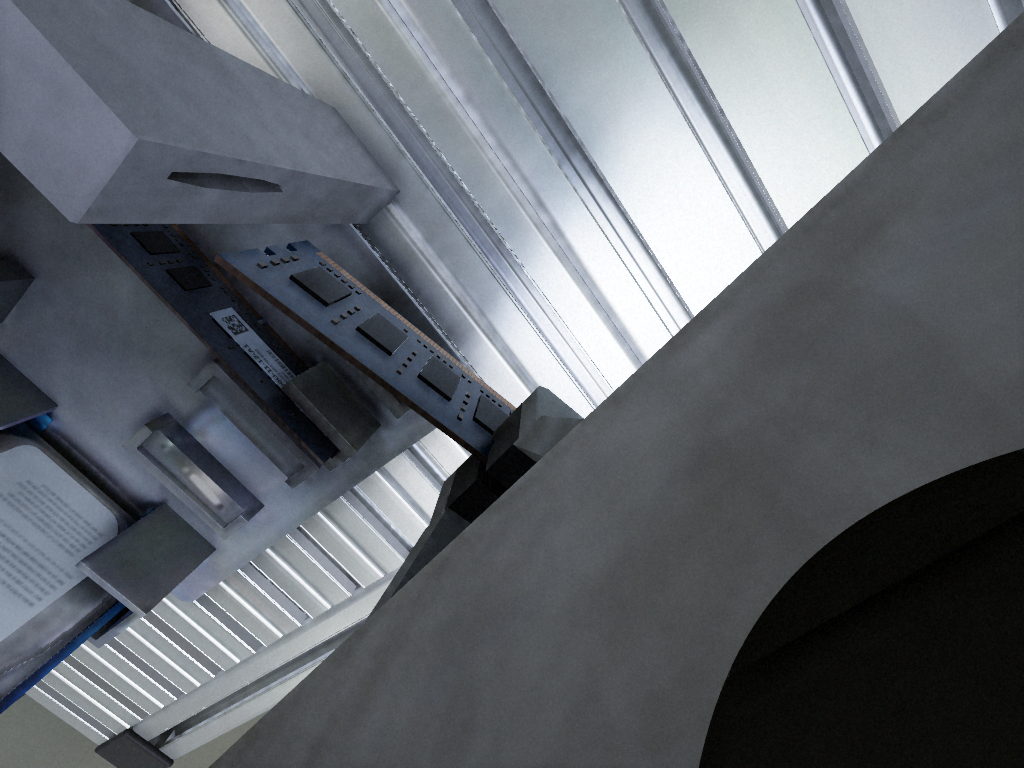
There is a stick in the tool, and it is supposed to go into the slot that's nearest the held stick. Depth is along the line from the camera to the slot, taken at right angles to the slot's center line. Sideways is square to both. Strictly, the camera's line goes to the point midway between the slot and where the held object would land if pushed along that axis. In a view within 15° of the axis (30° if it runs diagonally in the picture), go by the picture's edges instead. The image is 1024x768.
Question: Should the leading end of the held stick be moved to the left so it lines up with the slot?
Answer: no
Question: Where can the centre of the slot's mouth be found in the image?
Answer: [237, 183]
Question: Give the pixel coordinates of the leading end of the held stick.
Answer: [268, 248]
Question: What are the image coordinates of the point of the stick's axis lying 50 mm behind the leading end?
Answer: [465, 402]
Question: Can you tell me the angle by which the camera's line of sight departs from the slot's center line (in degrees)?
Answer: 65 deg
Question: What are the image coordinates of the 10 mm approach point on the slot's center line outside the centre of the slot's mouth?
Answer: [275, 227]
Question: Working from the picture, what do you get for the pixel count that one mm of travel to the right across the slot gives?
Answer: 5.3
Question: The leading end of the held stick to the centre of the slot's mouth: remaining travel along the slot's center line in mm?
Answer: 12.1 mm
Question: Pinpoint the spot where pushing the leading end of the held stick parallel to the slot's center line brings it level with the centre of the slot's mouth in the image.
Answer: [221, 196]
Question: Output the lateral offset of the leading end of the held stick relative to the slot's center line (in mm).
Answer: 3.9 mm
